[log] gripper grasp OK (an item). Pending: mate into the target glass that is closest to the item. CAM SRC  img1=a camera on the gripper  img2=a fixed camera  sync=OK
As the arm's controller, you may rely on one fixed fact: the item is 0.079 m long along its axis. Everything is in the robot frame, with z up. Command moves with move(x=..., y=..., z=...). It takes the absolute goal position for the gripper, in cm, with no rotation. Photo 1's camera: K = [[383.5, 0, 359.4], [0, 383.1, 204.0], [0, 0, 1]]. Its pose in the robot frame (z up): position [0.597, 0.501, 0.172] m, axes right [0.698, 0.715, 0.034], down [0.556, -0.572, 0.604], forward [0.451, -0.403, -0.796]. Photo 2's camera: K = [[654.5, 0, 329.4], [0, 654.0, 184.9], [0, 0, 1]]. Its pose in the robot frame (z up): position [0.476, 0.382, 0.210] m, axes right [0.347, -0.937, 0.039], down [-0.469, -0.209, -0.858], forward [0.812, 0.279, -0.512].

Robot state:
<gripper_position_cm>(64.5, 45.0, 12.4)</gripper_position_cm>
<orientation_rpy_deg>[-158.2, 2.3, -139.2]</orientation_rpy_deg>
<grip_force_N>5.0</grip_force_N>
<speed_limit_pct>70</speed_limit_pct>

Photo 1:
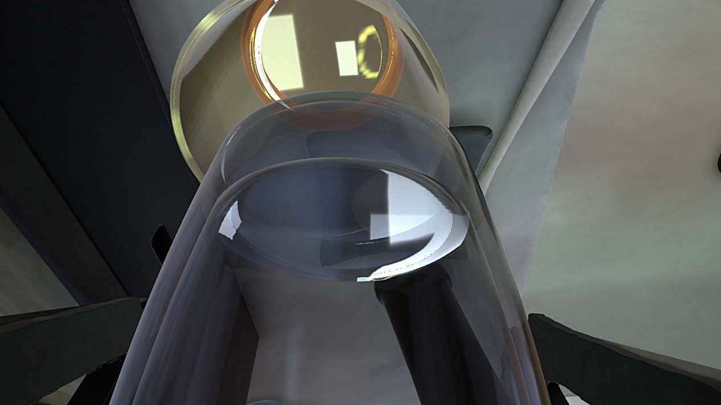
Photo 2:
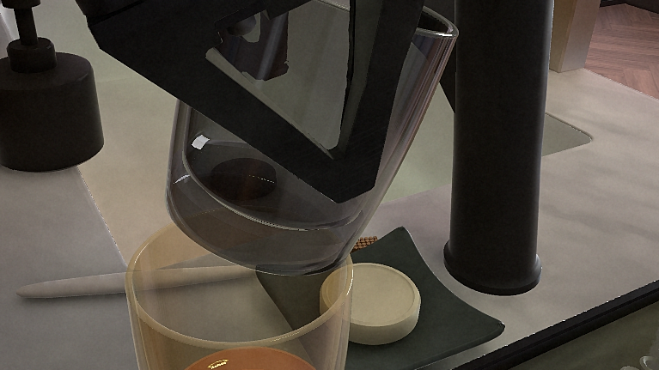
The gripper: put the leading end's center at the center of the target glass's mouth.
move(x=63.3, y=45.1, z=11.4)
